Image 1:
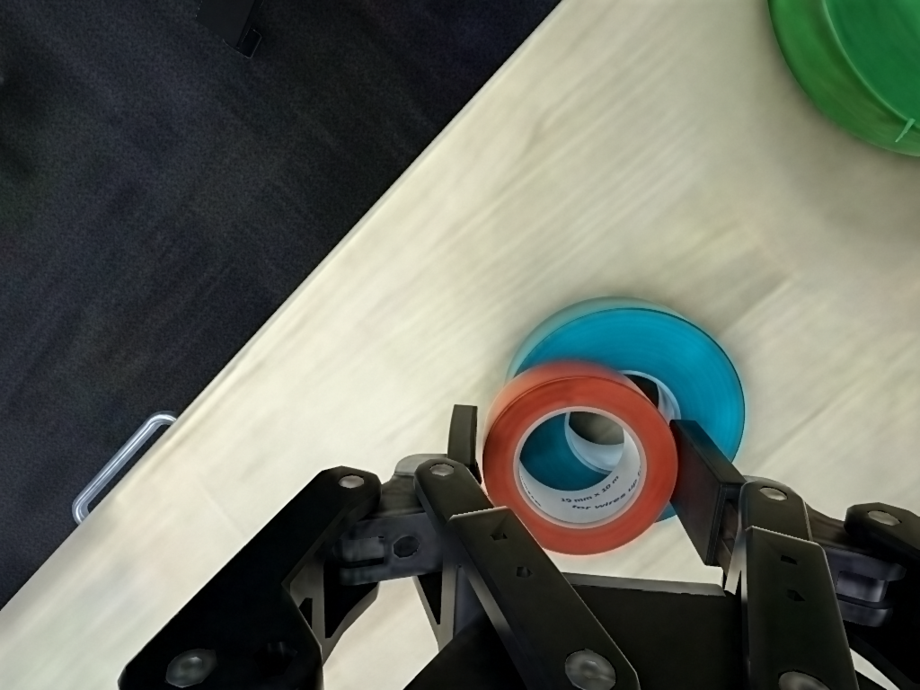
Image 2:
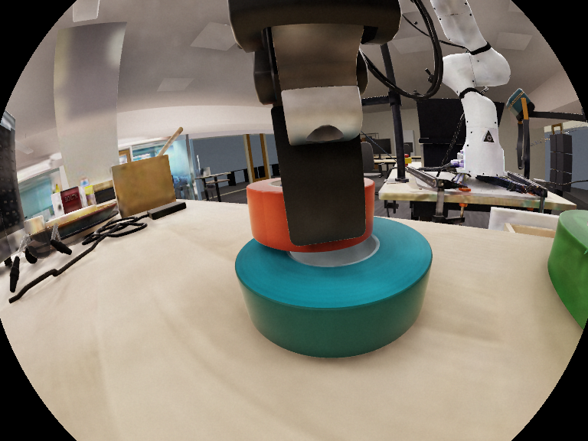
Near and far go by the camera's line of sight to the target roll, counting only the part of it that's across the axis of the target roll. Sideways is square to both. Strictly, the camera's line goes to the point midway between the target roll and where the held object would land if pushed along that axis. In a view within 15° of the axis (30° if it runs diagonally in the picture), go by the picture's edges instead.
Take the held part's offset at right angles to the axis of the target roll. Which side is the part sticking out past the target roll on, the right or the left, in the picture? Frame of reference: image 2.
left
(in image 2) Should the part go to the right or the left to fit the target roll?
It should go to the right.
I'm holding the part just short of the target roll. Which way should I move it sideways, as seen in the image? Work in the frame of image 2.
Right.
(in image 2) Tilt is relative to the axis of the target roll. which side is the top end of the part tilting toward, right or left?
right
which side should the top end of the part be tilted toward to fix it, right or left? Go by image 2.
left
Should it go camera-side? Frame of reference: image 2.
Yes.
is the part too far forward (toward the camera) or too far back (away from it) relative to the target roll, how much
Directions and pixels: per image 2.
too far back, 14.9 mm
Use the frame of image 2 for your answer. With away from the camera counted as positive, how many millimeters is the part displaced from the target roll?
14.9 mm
